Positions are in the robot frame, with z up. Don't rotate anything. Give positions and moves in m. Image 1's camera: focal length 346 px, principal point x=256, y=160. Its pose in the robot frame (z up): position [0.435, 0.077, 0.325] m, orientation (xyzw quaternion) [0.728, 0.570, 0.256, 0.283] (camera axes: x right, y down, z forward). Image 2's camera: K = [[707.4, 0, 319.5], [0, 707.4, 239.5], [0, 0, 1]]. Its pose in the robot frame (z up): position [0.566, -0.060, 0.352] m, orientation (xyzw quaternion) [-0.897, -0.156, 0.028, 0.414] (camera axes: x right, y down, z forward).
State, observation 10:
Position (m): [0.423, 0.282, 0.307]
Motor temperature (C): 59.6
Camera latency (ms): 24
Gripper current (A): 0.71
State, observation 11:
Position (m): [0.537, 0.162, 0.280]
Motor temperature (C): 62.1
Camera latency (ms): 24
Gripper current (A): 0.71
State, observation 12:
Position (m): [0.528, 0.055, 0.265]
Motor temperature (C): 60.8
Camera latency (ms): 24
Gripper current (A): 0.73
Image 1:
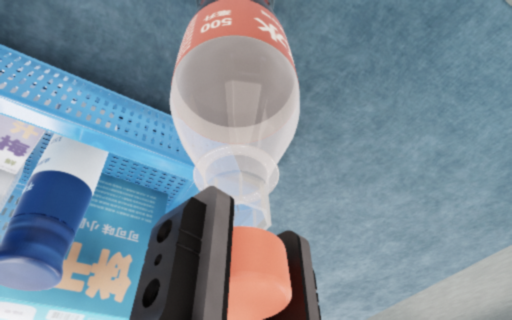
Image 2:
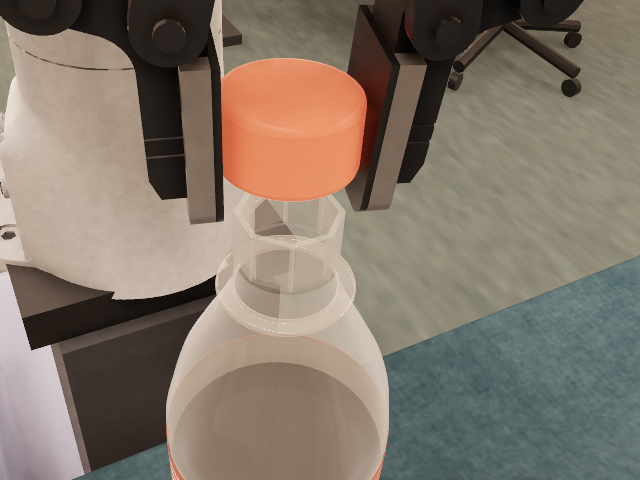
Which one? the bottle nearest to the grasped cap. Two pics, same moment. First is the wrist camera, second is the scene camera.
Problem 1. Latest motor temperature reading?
60.8 C
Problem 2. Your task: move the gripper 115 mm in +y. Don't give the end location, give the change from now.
[0.000, 0.115, 0.000]
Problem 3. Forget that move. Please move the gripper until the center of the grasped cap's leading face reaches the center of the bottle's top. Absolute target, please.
[0.529, 0.054, 0.253]
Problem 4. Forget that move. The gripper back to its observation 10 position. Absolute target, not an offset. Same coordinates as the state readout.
[0.423, 0.282, 0.307]
